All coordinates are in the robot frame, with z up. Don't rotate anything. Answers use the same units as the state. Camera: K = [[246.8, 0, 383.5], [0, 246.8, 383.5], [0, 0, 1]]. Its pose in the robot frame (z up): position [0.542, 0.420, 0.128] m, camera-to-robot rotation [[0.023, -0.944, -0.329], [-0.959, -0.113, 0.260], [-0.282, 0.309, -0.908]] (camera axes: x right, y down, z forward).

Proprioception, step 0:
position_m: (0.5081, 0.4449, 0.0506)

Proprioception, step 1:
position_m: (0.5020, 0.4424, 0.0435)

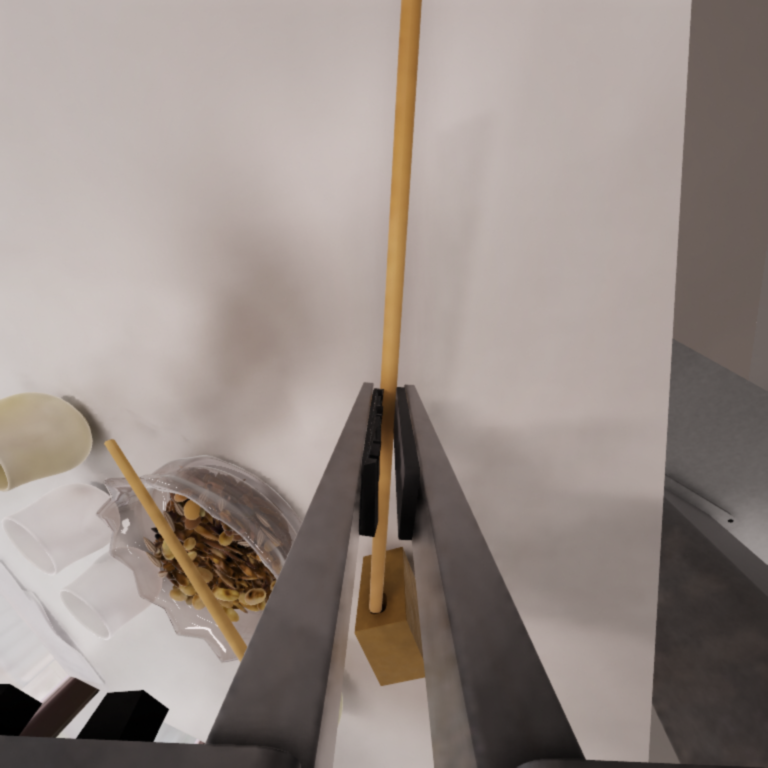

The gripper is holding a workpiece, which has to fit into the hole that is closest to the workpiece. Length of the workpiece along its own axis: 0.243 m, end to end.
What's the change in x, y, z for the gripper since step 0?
(-0.0061, -0.0025, -0.0071)
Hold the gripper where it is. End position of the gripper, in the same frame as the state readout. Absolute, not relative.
(0.5020, 0.4424, 0.0435)
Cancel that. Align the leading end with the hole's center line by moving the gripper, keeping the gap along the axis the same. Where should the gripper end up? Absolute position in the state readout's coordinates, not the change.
(0.5020, 0.4425, 0.0407)
